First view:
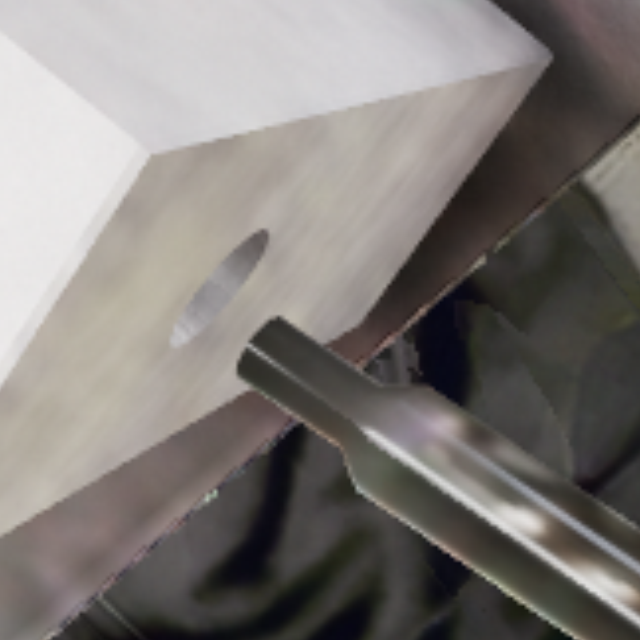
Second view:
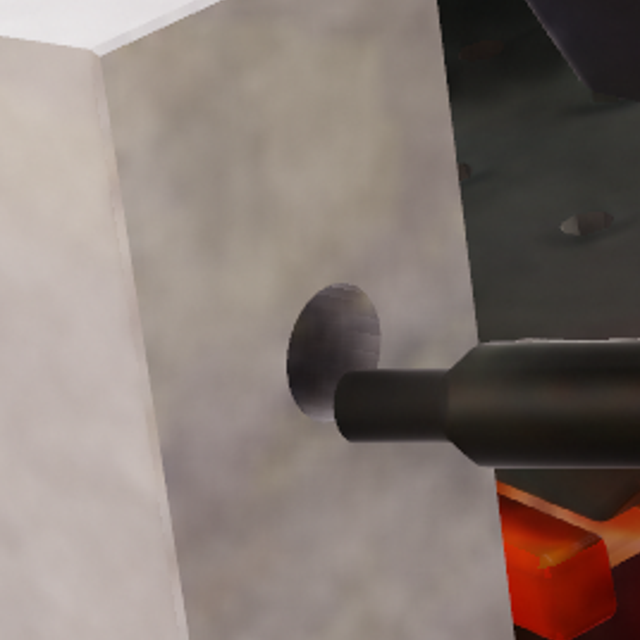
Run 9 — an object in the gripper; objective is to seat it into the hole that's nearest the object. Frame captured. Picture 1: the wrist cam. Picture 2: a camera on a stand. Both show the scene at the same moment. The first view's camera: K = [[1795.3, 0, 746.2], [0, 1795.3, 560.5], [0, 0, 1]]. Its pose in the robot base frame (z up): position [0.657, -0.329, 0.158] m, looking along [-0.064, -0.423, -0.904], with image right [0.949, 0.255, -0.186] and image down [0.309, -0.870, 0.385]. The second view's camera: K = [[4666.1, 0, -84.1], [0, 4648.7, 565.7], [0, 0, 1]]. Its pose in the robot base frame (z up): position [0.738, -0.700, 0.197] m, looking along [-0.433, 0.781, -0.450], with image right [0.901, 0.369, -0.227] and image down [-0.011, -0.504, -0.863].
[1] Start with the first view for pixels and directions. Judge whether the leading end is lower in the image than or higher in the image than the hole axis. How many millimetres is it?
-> Lower, 2 mm
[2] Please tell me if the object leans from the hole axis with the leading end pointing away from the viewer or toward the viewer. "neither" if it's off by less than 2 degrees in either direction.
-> Away
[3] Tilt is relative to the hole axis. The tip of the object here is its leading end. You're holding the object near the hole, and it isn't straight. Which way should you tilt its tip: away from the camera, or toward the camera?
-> toward
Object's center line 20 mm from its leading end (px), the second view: (562, 404)
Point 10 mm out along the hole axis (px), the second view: (427, 371)
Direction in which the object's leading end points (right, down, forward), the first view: [-0.83, -0.56, 0.06]
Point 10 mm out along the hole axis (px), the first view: (324, 369)
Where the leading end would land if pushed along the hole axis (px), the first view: (214, 311)
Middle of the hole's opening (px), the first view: (221, 287)
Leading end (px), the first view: (260, 347)
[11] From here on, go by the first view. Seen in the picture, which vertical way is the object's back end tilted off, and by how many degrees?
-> Up, 4°
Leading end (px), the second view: (355, 406)
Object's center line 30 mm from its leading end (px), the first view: (569, 557)
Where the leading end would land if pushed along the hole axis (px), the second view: (313, 397)
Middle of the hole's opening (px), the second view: (334, 352)
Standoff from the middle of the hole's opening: 5 mm
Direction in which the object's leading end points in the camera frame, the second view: [-0.75, -0.02, 0.66]
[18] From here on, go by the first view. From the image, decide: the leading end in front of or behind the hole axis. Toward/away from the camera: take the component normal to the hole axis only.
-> Behind
